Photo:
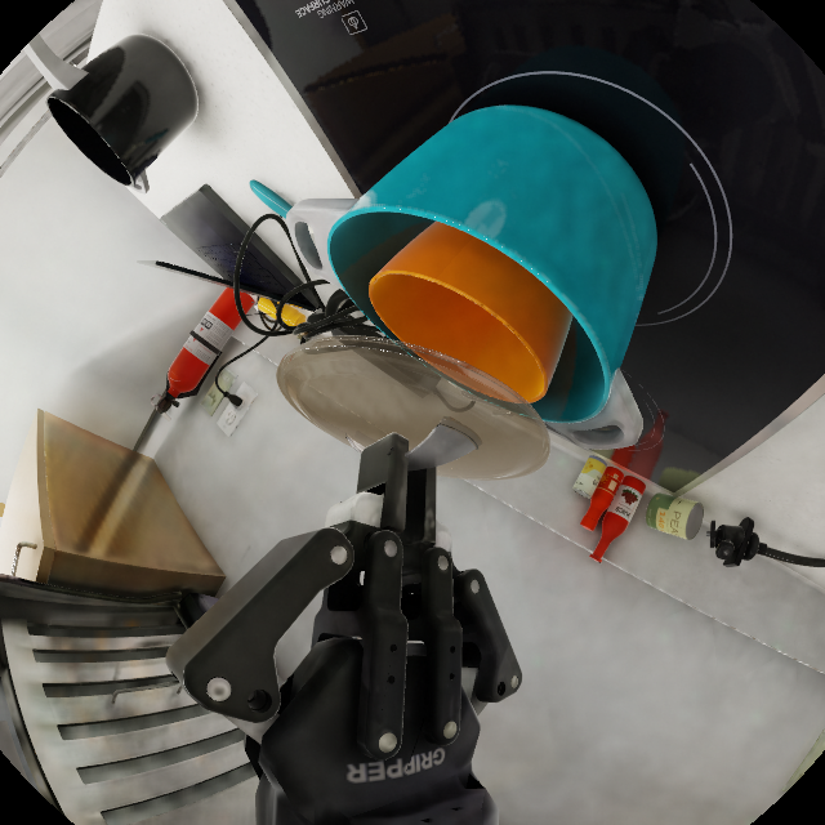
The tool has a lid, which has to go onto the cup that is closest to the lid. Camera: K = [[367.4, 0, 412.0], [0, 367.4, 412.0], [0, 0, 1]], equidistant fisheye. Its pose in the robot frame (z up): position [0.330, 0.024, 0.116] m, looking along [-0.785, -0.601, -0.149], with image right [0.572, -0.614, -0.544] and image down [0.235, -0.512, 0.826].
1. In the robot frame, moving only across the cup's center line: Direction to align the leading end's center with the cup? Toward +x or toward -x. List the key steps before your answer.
Move to the right ≈ -2.4 mm, along [0.61, -0.79, 0.00]
Move further from the camera ≈ -17.9 mm, along [-0.79, -0.61, 0.00]
x: -2.4 × 0.61 + -17.9 × -0.79 = 12.7 mm
Answer: +x
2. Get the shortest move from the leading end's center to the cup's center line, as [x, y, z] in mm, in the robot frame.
[12.7, 12.7, 0.0]
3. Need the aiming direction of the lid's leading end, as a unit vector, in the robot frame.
[-0.35, 0.04, -0.94]
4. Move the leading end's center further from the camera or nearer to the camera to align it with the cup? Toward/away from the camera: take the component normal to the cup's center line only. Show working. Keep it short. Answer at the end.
Leading end at (410, 420), cup at (452, 345)
Gap along the axis ≈ 30.4 mm
Pushed straight on, it lands at (449, 360)
Its miss has a component of 14.9 px further from the camera
Scale that way ≈ 0.83 px/mm
Offset = 14.9 / 0.83 = 18.0 mm
Answer: nearer
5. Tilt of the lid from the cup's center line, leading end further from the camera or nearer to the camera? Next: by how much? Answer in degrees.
further, 15 deg
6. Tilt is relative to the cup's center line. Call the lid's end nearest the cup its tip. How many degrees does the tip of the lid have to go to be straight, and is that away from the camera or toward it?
15°, toward the camera
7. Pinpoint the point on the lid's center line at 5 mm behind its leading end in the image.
(407, 431)
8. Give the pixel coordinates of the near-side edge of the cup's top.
(479, 303)
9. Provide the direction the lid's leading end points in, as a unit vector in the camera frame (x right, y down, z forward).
[0.28, -0.88, 0.39]
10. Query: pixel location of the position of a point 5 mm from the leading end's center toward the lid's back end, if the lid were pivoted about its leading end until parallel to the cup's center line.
(403, 430)
